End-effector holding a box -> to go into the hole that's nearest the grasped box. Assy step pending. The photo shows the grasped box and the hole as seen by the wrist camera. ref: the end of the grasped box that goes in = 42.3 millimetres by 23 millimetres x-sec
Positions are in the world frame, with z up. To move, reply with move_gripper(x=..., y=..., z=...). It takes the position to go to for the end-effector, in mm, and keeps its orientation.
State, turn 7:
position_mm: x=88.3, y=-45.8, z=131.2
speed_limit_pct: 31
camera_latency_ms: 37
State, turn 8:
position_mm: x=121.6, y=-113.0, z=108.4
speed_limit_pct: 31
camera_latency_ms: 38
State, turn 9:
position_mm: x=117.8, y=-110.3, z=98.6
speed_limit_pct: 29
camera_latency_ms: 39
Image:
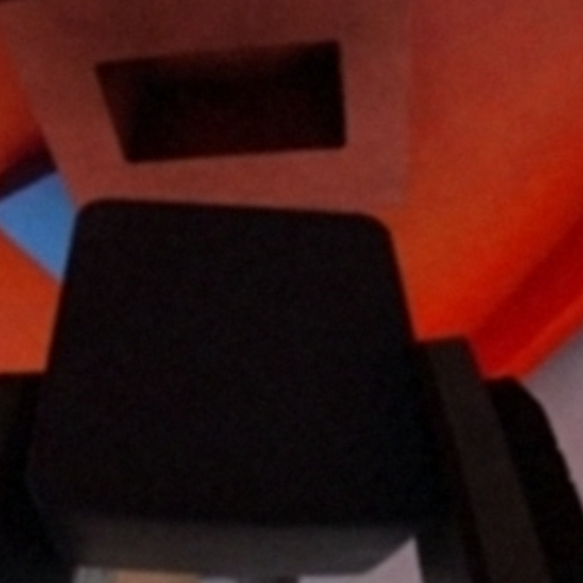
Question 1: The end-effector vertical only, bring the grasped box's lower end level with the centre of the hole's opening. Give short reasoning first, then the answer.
Now at x=117.8, y=-110.3, z=98.6
Move by x=0.0, y=0.0, z=-33.7
x: 117.8 + 0.0 = 117.8
y: -110.3 + 0.0 = -110.3
z: 98.6 - 33.7 = 64.9
So: move_gripper(x=117.8, y=-110.3, z=64.9)
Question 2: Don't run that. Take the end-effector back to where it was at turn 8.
move_gripper(x=121.6, y=-113.0, z=108.4)
